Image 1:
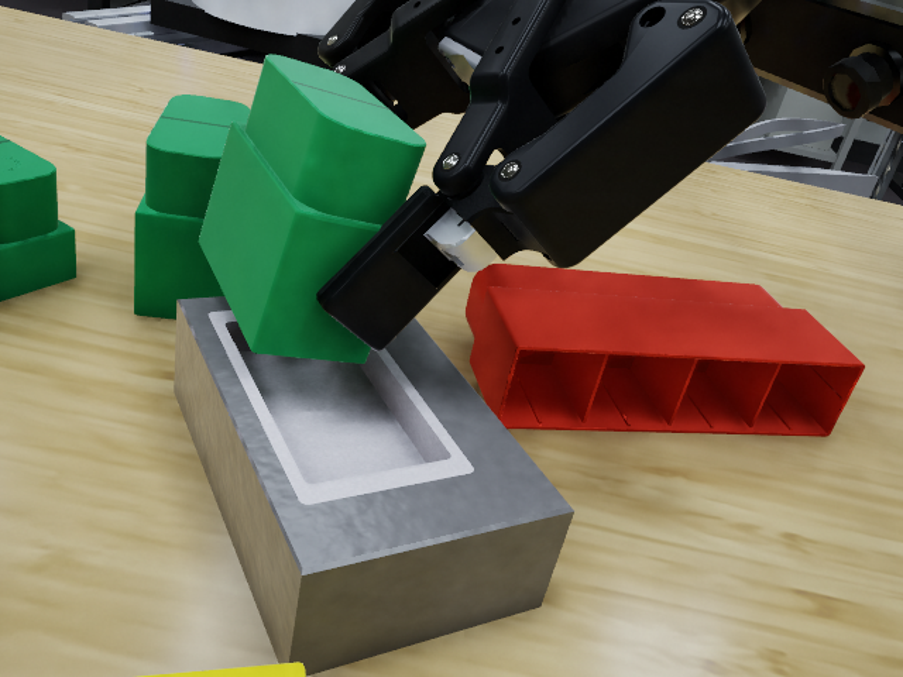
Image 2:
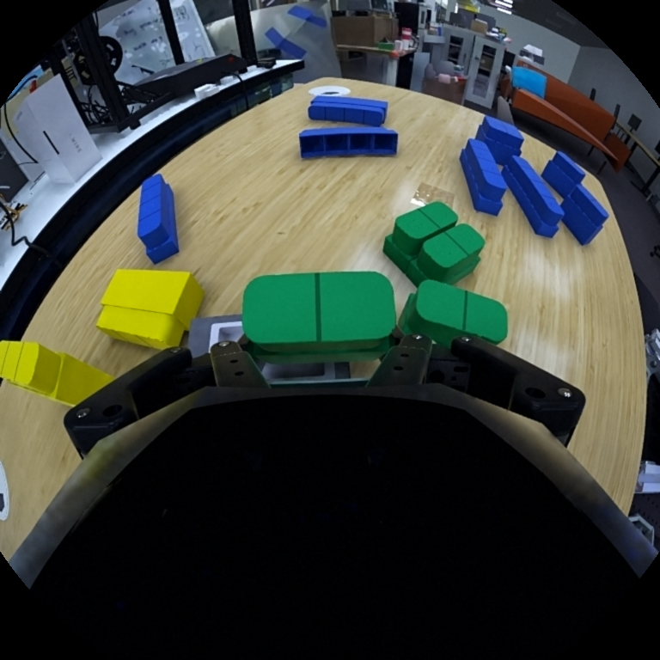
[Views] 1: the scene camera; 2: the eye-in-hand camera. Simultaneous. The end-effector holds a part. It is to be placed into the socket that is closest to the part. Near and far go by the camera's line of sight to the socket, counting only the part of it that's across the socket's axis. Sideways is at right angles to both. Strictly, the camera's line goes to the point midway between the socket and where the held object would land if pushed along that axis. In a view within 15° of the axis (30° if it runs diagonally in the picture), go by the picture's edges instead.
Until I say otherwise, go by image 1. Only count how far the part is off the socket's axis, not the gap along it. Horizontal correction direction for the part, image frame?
right
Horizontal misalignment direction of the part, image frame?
left
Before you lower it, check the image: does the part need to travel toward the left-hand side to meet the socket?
No
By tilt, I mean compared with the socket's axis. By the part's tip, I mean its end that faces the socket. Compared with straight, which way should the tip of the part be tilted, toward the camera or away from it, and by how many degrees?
Away from the camera, 5°
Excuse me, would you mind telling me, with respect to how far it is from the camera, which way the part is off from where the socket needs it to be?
Too far from the camera
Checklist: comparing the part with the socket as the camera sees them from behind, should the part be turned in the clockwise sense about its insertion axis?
No
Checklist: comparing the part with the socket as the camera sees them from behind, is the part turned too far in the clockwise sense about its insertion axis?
Yes
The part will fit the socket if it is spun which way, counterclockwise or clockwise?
counterclockwise
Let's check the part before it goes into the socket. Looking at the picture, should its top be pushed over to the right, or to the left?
Left
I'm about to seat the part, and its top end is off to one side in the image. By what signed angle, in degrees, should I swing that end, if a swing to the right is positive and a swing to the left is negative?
-11°
